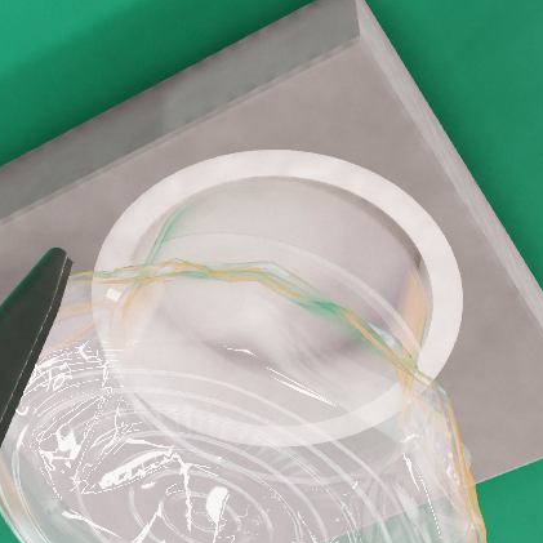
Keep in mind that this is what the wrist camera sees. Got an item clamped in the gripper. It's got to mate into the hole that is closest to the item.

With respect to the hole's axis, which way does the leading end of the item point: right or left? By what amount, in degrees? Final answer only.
15 deg right
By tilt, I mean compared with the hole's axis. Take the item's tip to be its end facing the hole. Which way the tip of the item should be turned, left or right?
It should be turned to the left.
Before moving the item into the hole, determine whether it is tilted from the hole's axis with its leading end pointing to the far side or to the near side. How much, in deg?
7 deg to the near side
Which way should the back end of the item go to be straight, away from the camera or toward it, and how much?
Toward the camera, 7 degrees.
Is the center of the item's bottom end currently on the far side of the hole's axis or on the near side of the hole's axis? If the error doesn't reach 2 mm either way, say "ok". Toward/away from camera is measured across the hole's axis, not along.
near side
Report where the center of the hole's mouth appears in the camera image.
[274, 308]
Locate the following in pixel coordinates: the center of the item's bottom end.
[286, 291]
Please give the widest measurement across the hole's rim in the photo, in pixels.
313
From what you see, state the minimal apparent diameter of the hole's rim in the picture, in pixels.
249
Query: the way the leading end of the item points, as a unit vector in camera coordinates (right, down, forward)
[0.32, -0.56, 0.77]
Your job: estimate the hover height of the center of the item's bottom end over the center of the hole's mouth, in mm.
10
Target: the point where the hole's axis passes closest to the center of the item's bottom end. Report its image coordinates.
[275, 347]
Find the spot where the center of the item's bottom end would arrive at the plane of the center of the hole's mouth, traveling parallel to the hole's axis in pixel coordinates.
[285, 253]
